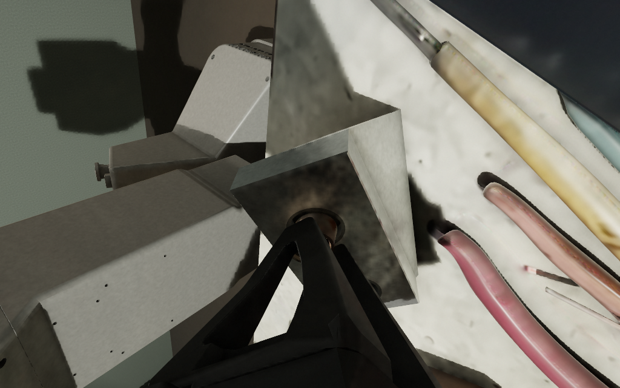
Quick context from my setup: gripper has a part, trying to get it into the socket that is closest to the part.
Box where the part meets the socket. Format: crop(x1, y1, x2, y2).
crop(270, 160, 370, 260)
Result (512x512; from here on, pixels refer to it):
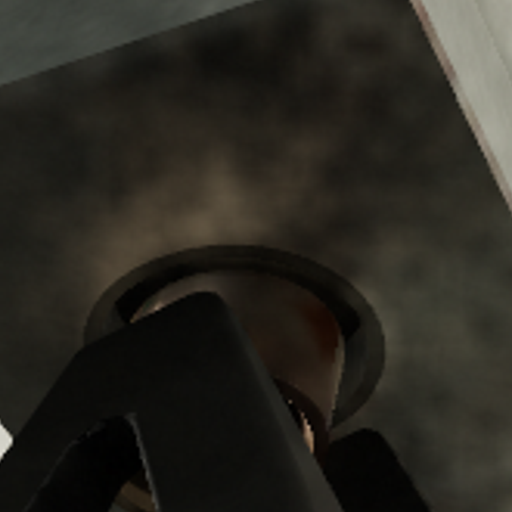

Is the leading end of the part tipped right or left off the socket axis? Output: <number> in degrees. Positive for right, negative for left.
-1

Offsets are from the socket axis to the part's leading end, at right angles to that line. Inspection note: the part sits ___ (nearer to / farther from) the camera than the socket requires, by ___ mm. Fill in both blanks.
Nearer to, 2 mm

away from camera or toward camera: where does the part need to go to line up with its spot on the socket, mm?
away from camera, 2 mm
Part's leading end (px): [233, 346]
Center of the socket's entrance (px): [232, 352]
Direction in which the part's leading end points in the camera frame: [0.09, -0.64, 0.76]
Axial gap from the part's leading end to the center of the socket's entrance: 0.1 cm
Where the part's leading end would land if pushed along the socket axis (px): [233, 341]
